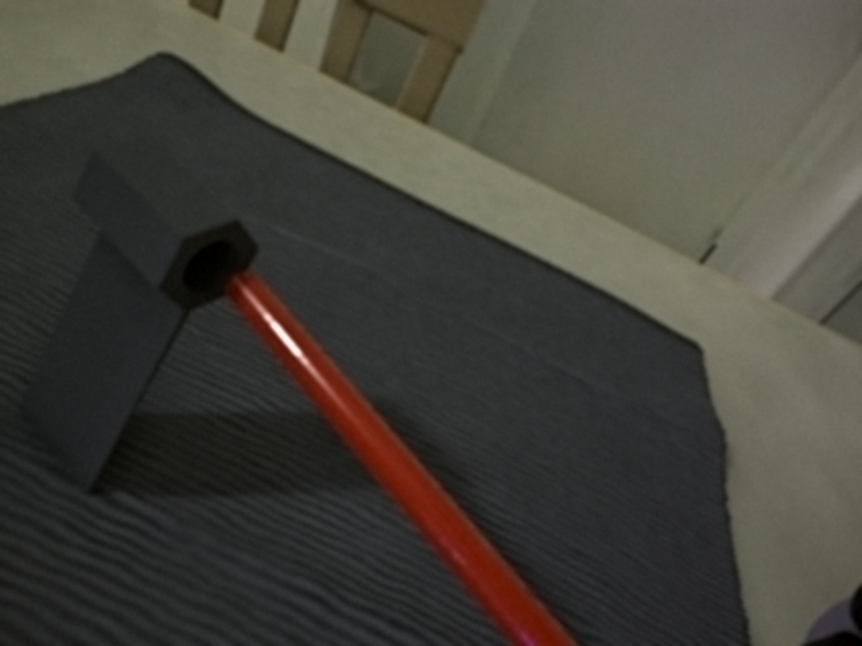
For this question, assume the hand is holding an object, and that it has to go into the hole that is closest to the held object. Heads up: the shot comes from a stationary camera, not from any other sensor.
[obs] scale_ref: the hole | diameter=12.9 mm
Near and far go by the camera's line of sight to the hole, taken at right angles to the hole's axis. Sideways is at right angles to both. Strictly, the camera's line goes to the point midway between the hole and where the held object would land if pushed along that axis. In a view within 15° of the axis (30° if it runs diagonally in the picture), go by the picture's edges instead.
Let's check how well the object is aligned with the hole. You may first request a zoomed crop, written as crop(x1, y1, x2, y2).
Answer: crop(150, 180, 360, 390)
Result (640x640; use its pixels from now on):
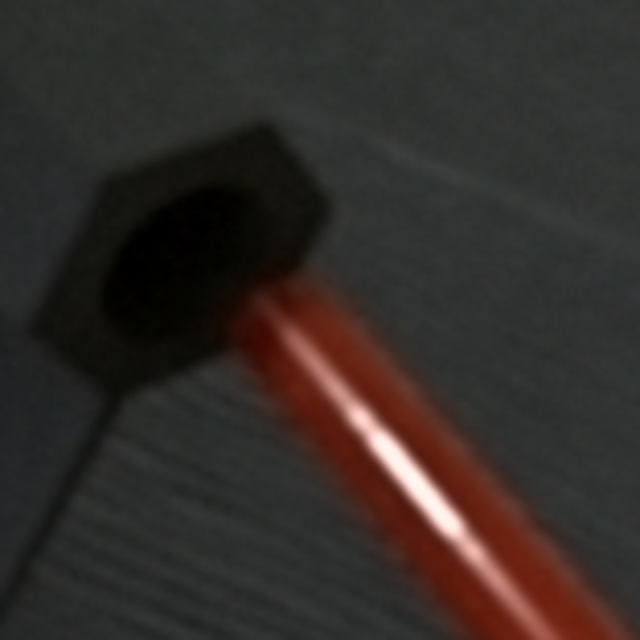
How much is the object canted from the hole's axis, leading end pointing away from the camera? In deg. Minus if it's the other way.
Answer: 1
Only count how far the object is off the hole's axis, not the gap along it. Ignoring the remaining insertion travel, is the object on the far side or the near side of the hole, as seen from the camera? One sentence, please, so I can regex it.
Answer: It is on the far side.
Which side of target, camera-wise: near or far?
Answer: Far.
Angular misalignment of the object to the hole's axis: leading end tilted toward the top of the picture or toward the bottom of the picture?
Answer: Up
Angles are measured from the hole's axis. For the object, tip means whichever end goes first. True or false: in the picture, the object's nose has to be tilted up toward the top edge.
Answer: False
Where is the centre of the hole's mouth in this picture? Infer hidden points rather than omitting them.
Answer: (190, 266)
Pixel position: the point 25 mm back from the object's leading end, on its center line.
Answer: (492, 572)
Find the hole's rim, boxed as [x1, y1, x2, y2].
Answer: [101, 184, 274, 344]
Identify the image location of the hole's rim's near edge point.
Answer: (142, 220)
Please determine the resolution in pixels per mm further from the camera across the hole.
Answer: 9.7
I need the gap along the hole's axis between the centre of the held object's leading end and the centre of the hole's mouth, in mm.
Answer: 3.8 mm
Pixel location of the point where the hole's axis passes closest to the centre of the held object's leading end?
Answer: (225, 300)
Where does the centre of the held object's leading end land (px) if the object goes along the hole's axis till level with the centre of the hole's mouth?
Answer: (245, 285)
